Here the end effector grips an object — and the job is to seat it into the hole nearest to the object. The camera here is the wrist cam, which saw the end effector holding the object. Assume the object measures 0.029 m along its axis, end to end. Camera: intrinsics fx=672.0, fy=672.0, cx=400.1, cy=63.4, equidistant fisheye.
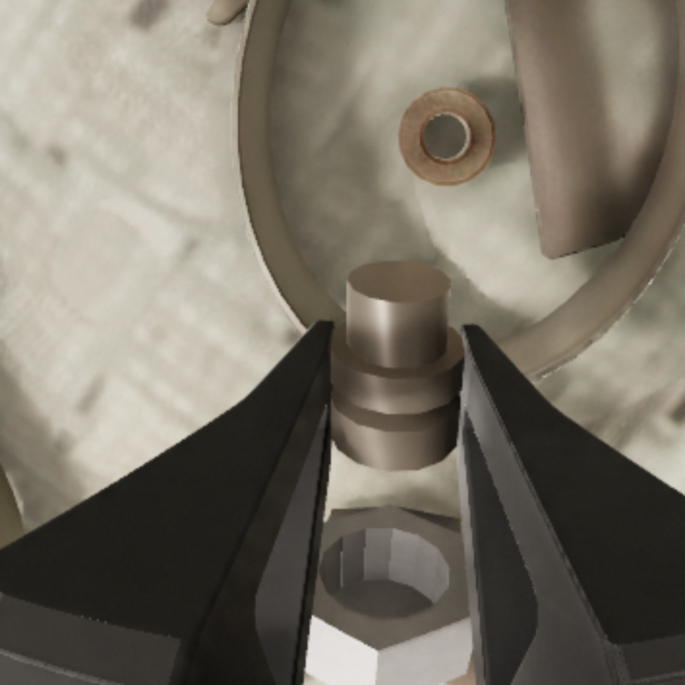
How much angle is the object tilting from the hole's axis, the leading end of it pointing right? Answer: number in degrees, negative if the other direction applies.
1
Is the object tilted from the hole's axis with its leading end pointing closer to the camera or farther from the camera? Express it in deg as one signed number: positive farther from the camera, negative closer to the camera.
0
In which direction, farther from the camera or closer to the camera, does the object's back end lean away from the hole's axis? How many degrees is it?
0 deg
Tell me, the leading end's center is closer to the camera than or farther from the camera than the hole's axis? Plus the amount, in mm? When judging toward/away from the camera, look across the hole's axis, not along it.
farther, 4.2 mm
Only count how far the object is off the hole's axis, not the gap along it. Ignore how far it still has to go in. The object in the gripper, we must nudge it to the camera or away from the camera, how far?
To the camera, 4.2 mm.
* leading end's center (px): (394,432)
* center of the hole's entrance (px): (384,570)
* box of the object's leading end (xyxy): [330, 397, 457, 471]
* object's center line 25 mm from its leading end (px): (400,305)
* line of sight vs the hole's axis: 41 deg
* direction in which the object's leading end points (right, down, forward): [-0.04, 0.99, 0.10]
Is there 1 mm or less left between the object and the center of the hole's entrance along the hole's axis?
no
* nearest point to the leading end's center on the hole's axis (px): (394,447)
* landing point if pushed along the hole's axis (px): (384,555)
